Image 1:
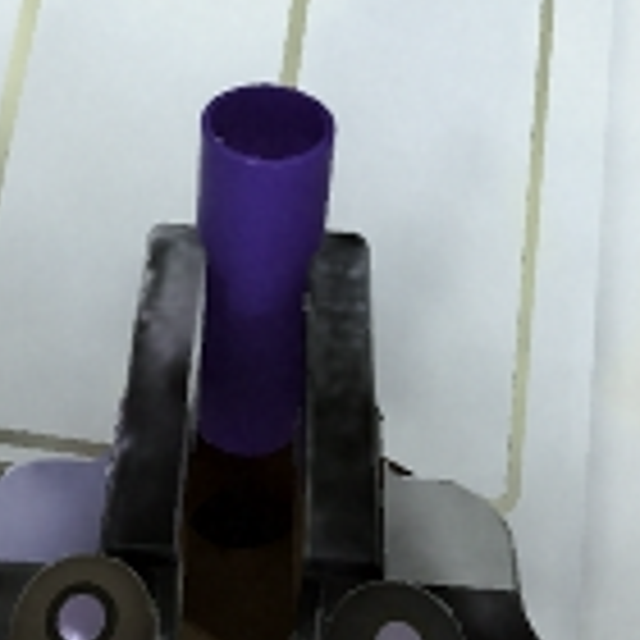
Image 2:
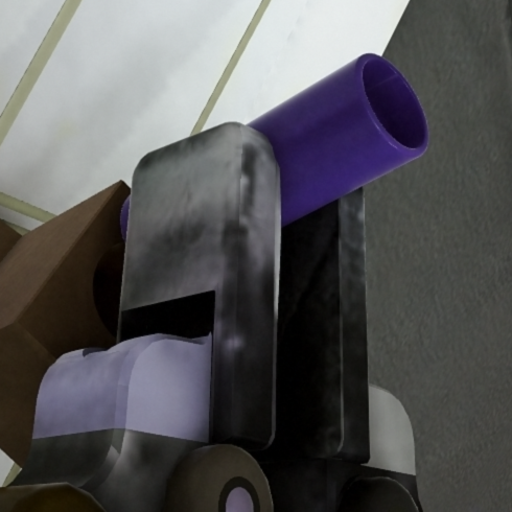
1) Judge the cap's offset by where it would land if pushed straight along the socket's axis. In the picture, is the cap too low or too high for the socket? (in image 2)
It's too high in the picture.
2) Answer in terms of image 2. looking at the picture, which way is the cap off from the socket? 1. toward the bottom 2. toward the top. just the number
2
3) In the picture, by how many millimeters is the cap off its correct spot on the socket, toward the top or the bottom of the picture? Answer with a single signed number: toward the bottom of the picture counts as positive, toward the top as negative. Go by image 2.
-6.7 mm
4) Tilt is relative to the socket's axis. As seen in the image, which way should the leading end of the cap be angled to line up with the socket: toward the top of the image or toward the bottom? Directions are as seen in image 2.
top
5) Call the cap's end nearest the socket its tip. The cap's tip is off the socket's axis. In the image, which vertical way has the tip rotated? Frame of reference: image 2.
Down
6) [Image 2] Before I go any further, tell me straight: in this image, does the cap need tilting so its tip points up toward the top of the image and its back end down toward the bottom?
Yes
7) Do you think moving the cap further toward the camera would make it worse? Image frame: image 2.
No
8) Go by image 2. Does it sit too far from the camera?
Yes.
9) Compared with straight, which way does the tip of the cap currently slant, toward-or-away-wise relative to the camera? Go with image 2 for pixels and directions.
Toward the camera
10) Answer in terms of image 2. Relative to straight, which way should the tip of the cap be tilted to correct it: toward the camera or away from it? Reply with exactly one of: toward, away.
away
